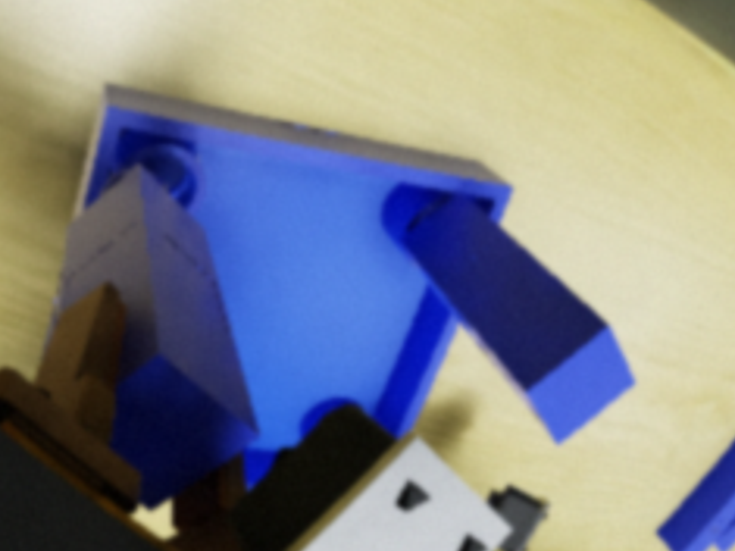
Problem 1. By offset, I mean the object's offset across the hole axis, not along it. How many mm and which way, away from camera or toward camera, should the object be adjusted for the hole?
2.7 mm away from the camera.
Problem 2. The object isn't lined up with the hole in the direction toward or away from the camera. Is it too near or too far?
Too near
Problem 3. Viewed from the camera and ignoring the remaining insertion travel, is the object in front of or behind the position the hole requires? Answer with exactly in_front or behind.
in_front
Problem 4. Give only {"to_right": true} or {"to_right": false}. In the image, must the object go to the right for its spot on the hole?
{"to_right": true}
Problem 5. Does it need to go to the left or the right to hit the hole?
right
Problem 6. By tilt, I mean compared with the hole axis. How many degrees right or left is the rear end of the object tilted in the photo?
2° left.
